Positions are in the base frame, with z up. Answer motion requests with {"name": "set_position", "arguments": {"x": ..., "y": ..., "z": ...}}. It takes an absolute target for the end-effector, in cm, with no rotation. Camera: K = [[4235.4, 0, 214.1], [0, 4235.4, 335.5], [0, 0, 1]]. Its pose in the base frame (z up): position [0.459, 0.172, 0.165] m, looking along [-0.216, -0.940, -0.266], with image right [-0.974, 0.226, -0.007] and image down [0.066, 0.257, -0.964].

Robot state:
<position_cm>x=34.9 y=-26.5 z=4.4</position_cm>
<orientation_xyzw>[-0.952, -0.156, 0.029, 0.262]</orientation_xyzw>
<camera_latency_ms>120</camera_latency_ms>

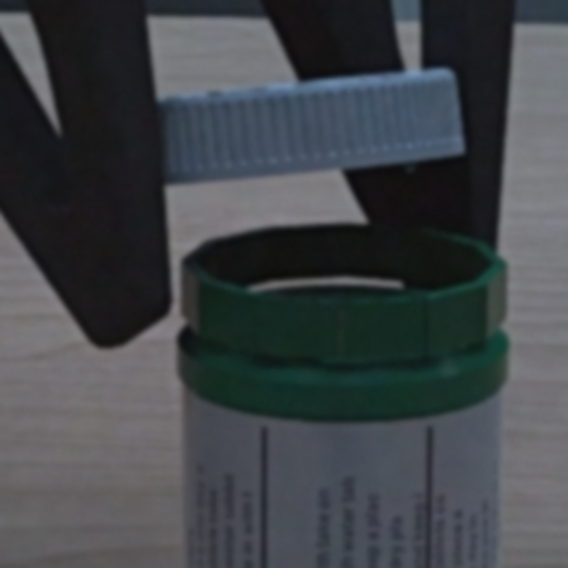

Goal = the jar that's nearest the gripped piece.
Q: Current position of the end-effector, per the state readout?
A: x=34.9 y=-26.5 z=4.4
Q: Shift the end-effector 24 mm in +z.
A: {"name": "set_position", "arguments": {"x": 34.9, "y": -26.5, "z": 6.8}}
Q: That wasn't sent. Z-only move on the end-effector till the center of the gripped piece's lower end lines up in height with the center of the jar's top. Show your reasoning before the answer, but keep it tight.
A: Now at x=34.9 y=-26.5 z=4.4
Move by x=0.0 y=0.0 z=-0.7
x: 34.9 + 0.0 = 34.9
y: -26.5 + 0.0 = -26.5
z: 4.4 - 0.7 = 3.7
Answer: {"name": "set_position", "arguments": {"x": 34.9, "y": -26.5, "z": 3.7}}
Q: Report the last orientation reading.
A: [-0.952, -0.156, 0.029, 0.262]
